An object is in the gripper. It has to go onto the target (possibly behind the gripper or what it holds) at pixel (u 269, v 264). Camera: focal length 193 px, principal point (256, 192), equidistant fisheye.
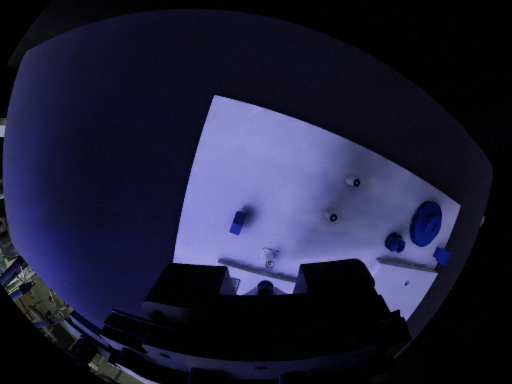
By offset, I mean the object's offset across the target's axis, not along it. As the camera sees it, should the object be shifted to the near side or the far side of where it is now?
the near side
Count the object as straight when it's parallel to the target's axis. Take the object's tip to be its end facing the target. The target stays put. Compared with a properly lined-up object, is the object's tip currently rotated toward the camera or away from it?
The tip is rotated 9° away from the camera.
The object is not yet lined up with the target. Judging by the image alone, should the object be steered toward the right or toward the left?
Toward the right
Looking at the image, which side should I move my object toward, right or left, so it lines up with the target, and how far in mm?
Right, 5.2 mm
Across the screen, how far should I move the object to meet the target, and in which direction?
5.2 mm to the right
